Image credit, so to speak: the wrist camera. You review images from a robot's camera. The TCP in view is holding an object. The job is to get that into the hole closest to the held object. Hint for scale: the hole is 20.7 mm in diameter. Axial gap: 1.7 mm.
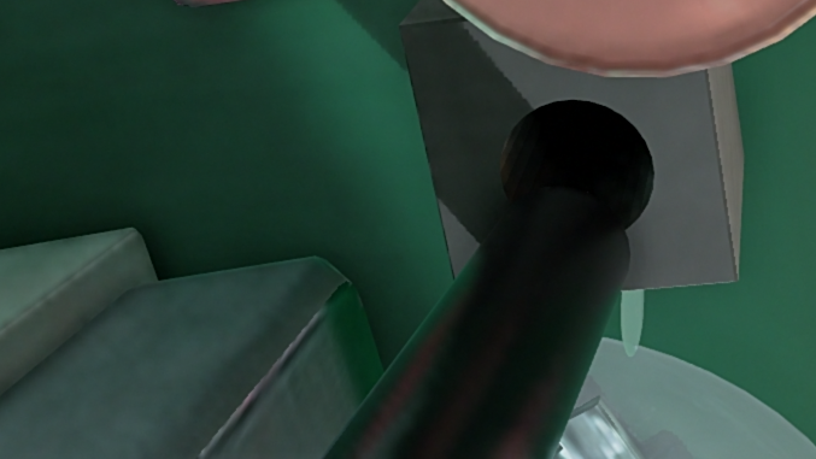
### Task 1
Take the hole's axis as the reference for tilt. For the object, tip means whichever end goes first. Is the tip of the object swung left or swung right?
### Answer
It's swung right.
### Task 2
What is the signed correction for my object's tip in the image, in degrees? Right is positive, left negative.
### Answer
-4°
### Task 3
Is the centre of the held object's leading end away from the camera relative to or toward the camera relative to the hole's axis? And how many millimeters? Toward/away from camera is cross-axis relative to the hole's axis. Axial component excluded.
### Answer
Away, 11 mm
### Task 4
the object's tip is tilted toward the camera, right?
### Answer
no
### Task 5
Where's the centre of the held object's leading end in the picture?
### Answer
[562, 249]
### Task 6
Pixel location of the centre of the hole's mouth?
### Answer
[576, 172]
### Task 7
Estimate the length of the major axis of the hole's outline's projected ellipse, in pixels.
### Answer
155 px
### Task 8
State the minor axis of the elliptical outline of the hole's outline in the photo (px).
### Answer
141 px
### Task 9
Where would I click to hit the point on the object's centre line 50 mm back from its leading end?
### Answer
[473, 407]
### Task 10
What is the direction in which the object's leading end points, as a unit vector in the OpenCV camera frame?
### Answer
[0.21, -0.22, 0.95]
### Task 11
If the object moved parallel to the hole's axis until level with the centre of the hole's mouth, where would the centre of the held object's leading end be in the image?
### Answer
[564, 244]
